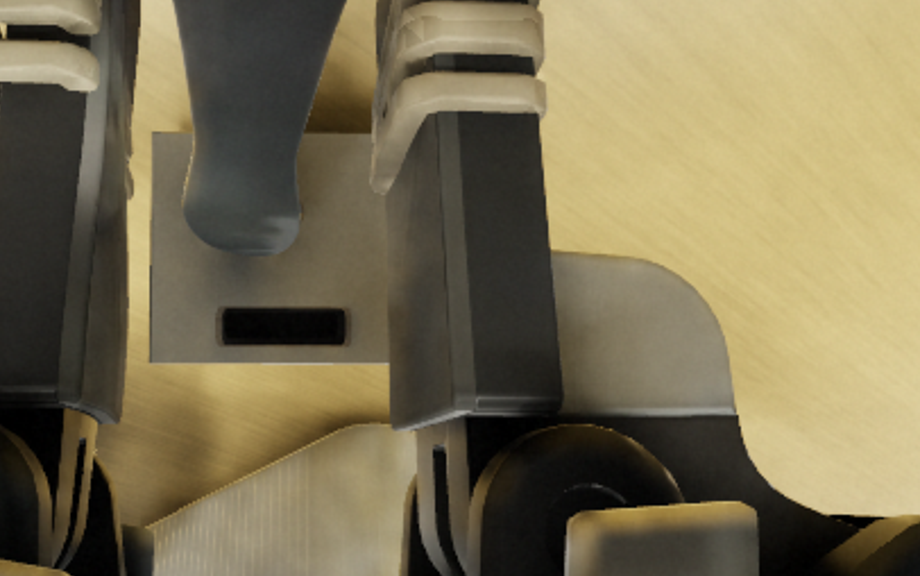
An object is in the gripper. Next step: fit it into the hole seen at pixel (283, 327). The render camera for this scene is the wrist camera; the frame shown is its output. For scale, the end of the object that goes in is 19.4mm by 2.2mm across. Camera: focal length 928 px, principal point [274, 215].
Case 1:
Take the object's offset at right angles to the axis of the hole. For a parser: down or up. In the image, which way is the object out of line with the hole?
up
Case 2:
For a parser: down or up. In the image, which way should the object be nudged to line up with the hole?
down
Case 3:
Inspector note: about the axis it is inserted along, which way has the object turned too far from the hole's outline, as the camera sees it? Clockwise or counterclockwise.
clockwise
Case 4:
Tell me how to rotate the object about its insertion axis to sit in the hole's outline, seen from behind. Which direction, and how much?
Counterclockwise, 9.2 degrees
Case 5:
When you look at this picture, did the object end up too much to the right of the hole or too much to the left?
left
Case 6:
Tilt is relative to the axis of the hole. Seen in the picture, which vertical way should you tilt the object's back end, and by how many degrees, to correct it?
Down, 11.0°
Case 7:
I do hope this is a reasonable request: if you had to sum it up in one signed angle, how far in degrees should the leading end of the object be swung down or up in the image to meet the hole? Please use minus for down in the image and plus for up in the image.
+11.0°
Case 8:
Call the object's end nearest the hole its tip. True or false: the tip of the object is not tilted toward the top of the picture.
True
